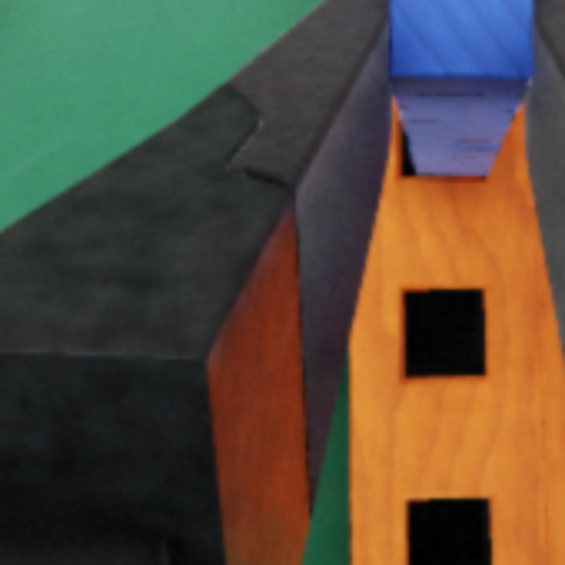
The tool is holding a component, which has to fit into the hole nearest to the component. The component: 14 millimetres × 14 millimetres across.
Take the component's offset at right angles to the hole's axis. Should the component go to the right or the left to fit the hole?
It should go to the left.
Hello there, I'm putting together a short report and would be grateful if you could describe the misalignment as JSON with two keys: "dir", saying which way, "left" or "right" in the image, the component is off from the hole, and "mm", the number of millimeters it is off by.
{"dir": "right", "mm": 2.1}
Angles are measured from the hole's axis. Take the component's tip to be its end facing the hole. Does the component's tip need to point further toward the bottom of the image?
No
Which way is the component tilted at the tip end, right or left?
Right
